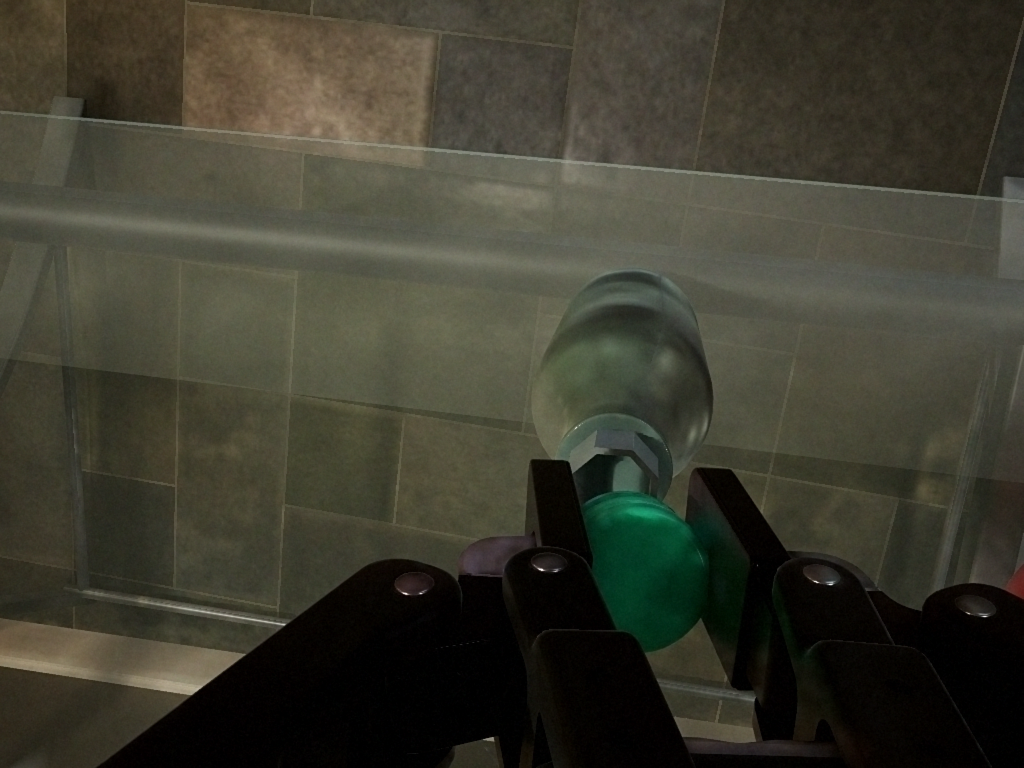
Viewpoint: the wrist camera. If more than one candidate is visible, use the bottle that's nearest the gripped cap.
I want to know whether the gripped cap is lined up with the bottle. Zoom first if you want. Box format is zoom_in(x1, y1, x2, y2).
zoom_in(510, 380, 760, 630)
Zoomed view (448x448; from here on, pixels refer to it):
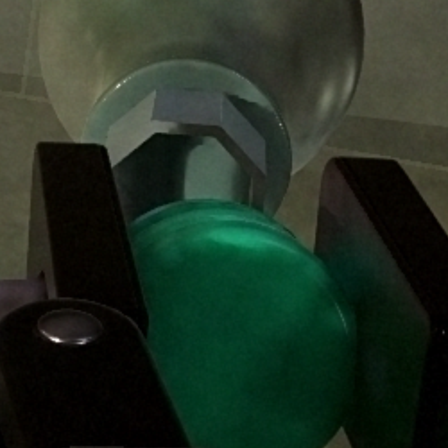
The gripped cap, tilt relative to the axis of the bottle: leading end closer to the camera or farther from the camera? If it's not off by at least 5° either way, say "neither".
Farther
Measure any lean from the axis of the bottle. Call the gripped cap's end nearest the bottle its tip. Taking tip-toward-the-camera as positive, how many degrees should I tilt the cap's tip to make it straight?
12 degrees
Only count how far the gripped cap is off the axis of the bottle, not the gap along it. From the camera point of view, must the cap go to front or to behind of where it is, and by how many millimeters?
To front, 4.1 mm
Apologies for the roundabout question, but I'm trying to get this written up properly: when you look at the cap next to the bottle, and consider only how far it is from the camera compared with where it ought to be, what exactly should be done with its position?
Move it closer to the camera
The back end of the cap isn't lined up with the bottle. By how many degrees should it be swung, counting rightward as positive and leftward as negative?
-12°
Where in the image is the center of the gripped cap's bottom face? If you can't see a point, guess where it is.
(201, 319)
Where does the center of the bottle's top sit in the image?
(179, 201)
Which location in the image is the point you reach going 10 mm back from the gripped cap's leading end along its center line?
(221, 347)
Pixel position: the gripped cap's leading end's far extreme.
(194, 441)
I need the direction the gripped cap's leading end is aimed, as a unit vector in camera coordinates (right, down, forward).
[-0.07, -0.08, 0.99]
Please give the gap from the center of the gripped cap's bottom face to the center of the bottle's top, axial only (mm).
21.2
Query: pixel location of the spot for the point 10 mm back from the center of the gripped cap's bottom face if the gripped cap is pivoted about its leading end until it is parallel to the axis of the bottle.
(197, 364)
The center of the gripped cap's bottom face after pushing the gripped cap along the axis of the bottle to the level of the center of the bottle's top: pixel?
(207, 238)
